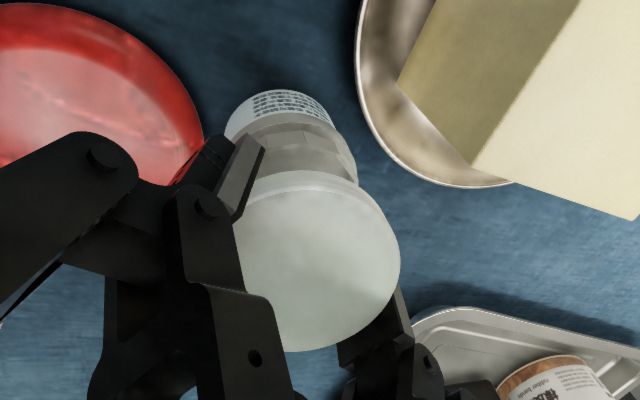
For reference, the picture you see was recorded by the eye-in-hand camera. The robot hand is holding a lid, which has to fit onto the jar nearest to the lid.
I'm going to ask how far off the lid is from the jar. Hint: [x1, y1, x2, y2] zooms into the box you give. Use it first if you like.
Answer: [140, 60, 430, 350]
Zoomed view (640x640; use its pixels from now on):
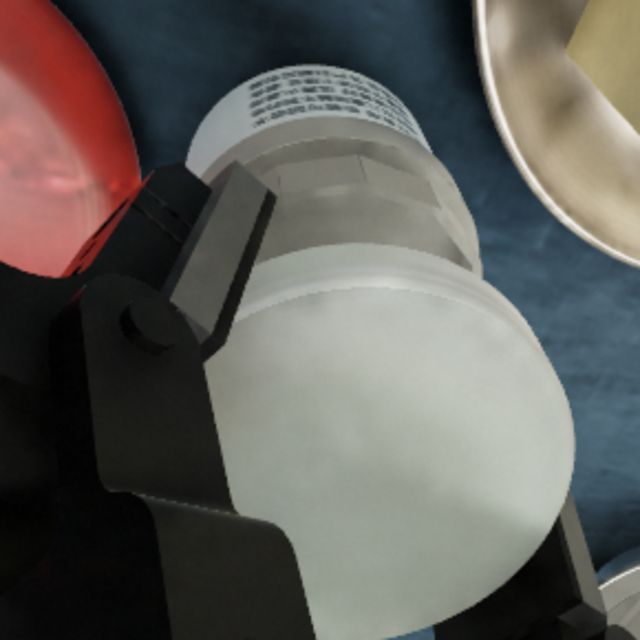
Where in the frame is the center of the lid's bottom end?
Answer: (349, 432)
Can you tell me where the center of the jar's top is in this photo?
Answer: (339, 316)
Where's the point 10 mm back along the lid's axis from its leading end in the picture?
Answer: (357, 482)
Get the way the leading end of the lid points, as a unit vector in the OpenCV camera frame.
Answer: [-0.14, -0.47, 0.87]
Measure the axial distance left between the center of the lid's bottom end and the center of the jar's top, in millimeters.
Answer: 28.4
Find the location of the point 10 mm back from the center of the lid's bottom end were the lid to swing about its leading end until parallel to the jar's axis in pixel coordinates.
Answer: (361, 489)
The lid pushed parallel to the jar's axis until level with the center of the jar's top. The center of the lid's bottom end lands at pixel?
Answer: (324, 304)
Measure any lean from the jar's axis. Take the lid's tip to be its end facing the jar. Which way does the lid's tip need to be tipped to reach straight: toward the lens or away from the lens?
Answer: Toward the lens, by 7.2°.
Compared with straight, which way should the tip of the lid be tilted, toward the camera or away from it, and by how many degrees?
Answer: Toward the camera, 7.2°
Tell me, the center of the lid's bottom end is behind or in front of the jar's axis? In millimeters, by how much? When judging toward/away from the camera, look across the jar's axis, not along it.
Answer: 2.8 mm in front
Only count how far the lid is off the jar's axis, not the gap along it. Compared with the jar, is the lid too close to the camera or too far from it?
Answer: Too close
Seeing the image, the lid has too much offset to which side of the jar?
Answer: The left
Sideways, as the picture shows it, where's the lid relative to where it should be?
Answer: Too far left
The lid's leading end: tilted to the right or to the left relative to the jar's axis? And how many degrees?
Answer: 1.1 deg right
